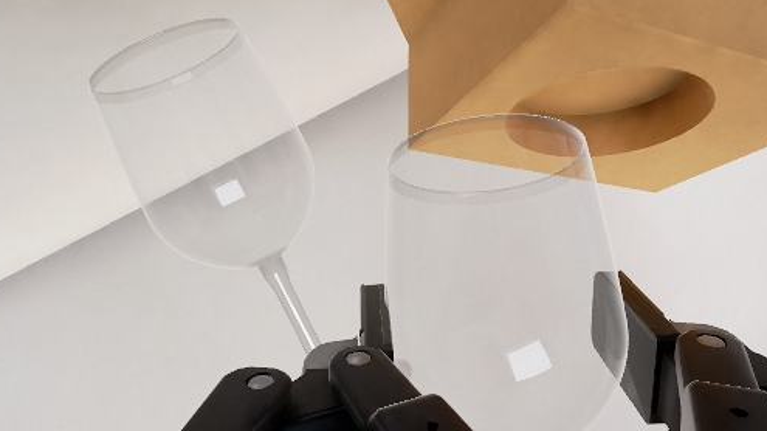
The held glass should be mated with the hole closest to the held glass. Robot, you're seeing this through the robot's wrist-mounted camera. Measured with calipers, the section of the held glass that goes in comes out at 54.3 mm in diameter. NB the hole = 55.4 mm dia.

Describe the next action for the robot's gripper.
Tilt the held glass's tail end 3 degrees left, pivoting on its leading end. Move the held glass 32.5 mm right and 15.3 mm away from the camera. Then push it straight in.
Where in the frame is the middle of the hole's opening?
(604, 118)
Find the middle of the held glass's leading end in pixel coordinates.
(484, 158)
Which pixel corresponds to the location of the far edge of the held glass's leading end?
(494, 189)
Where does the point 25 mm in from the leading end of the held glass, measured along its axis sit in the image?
(493, 248)
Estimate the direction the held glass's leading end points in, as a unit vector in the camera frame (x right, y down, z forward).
[-0.04, -0.95, 0.32]
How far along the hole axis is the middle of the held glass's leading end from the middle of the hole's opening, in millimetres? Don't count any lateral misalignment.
15.1 mm
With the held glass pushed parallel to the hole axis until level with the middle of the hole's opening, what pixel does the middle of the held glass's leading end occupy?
(482, 107)
